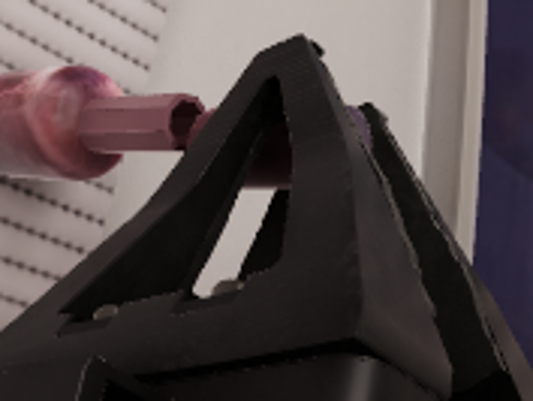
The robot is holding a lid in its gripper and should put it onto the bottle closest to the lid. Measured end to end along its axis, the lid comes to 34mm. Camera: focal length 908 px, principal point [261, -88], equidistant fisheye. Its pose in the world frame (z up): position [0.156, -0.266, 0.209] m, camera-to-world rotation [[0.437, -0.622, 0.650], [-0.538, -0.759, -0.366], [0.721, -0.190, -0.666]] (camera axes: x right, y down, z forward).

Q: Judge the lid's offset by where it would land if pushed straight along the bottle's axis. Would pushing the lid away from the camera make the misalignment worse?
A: Yes
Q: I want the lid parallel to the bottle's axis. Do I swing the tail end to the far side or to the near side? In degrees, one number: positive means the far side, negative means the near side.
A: -1
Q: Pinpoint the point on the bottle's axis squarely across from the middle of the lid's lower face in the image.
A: [201, 122]
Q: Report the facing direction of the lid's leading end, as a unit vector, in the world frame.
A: [-0.01, 0.01, -1.00]
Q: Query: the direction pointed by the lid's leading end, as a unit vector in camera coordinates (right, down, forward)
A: [-0.73, 0.19, 0.66]
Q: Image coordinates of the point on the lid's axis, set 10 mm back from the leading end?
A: [250, 148]
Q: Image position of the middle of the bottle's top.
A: [186, 123]
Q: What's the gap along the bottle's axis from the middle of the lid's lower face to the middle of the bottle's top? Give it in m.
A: 0.0043 m
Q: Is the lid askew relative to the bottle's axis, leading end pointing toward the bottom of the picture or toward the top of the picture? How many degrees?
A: 0°
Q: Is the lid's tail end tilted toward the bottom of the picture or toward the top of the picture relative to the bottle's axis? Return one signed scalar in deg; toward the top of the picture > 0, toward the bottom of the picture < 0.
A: 0
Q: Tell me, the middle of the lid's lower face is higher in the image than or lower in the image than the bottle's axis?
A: lower
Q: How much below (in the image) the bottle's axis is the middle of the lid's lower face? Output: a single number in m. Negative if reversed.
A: 0.0052
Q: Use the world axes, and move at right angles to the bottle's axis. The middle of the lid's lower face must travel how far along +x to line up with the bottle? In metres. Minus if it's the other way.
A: 0.0017
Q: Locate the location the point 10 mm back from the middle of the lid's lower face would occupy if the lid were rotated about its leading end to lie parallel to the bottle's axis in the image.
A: [250, 148]
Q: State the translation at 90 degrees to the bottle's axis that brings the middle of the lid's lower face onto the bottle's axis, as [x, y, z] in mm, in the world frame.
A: [1.7, 5.9, 0.0]
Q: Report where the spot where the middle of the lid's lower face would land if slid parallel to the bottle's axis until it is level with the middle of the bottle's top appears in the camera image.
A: [199, 148]
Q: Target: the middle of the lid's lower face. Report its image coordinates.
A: [214, 148]
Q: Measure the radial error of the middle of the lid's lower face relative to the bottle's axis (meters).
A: 0.0062
